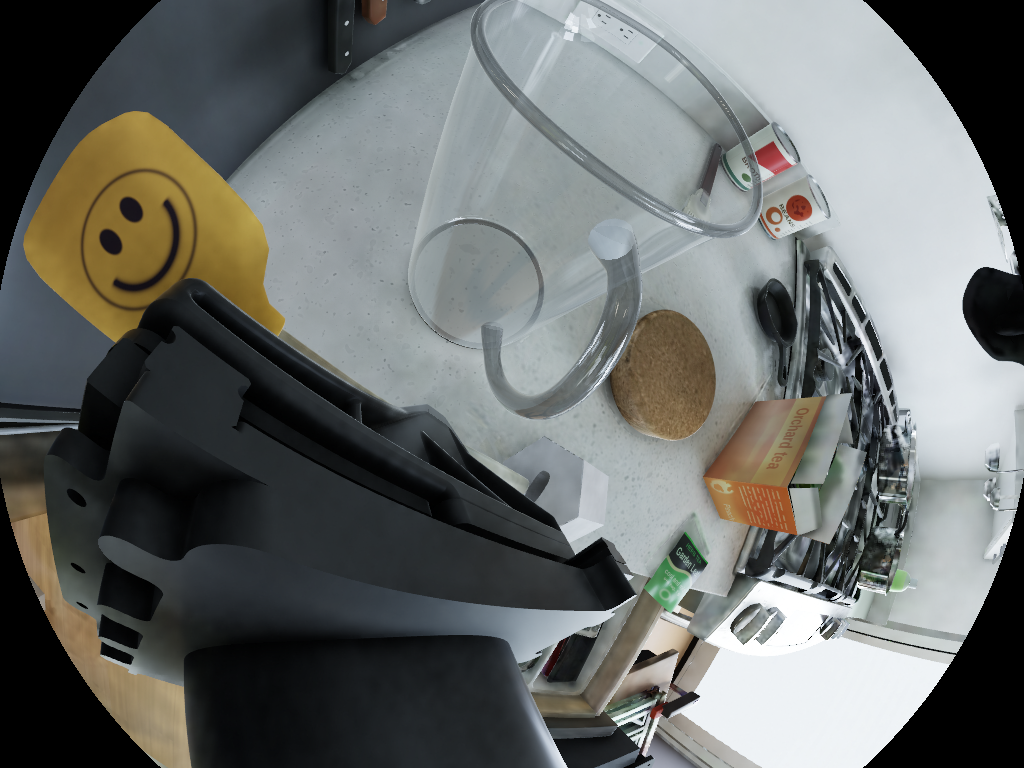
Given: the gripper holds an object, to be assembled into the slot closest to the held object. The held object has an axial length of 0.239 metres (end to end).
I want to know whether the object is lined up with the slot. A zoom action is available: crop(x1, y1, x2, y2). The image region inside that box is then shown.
crop(490, 440, 590, 540)
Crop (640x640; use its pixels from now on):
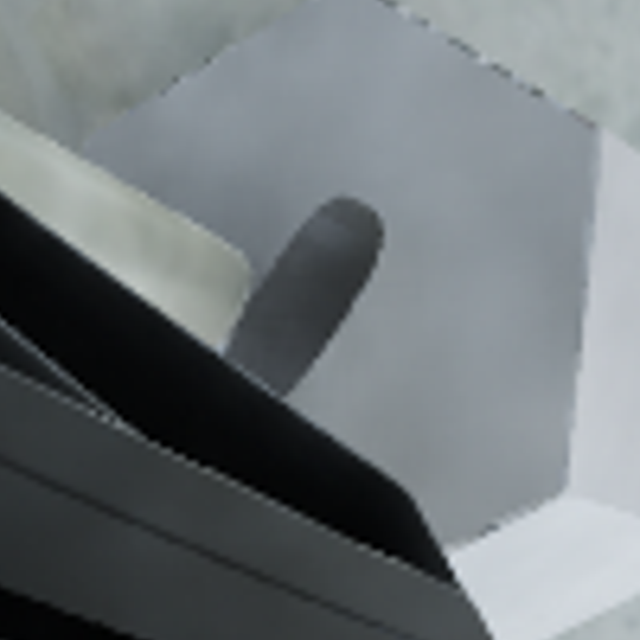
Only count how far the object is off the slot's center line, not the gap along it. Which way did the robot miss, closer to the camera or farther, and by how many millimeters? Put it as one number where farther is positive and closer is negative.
+2.4 mm
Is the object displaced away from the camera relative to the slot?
Yes
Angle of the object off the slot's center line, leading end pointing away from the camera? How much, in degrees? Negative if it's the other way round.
1
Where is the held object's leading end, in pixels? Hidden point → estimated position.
x=195, y=342
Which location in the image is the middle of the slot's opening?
x=301, y=302
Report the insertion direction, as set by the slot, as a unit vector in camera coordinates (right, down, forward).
[0.55, 0.43, 0.71]
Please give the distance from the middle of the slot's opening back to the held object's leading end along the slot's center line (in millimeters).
9.7 mm
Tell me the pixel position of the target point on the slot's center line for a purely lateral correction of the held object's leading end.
x=245, y=279
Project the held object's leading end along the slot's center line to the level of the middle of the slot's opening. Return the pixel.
x=253, y=363
